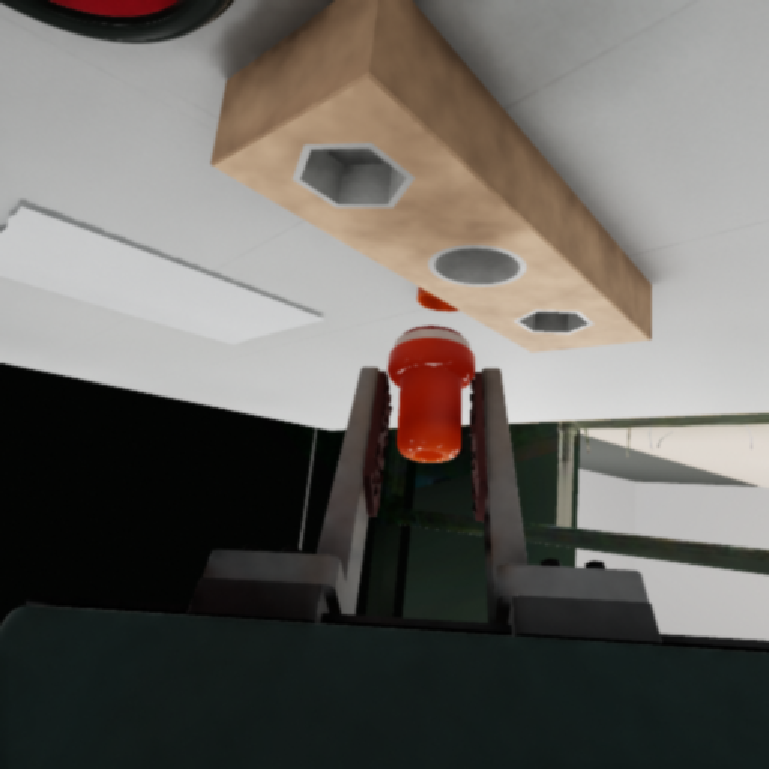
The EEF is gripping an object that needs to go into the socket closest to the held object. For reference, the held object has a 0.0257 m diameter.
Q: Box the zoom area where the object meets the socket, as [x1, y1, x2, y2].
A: [280, 250, 670, 640]
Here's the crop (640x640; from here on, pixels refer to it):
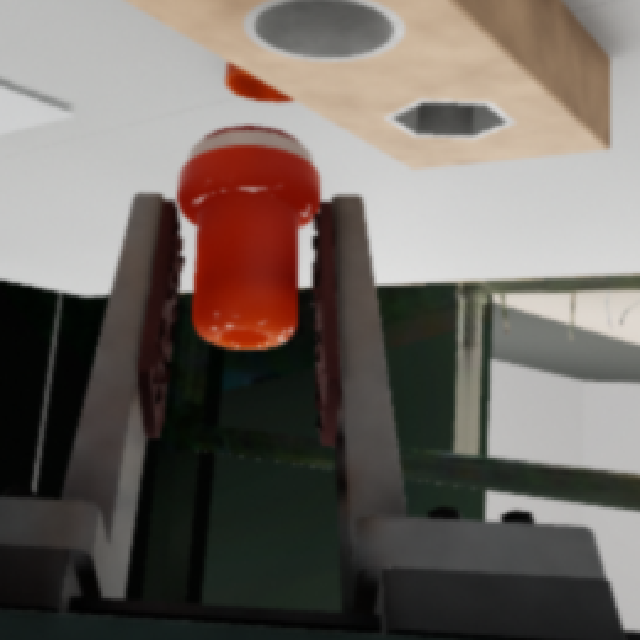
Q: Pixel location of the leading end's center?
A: (250, 154)
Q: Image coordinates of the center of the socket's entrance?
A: (323, 30)
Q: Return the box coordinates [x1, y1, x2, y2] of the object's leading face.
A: [190, 123, 310, 181]
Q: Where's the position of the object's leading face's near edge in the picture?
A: (249, 122)
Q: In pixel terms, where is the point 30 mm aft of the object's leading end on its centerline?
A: (245, 308)
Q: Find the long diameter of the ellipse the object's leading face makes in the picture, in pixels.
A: 120 px
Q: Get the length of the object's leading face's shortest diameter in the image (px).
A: 59 px
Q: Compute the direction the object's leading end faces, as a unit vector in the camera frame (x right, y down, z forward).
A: [0.06, -0.90, 0.42]
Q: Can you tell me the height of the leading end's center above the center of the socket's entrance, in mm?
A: 26.6 mm
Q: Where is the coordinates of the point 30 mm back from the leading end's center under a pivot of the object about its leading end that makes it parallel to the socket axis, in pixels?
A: (235, 316)
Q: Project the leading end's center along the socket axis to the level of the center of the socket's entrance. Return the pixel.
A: (262, 20)
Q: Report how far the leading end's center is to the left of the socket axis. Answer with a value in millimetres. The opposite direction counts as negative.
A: 11.6
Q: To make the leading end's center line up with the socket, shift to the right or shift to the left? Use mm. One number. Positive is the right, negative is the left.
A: 11.6
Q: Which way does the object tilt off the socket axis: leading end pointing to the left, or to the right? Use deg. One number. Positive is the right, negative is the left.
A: -3
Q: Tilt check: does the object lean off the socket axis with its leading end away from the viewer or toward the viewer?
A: Away
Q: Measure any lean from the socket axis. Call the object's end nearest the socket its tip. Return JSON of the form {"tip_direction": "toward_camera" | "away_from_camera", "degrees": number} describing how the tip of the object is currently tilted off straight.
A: {"tip_direction": "away_from_camera", "degrees": 13}
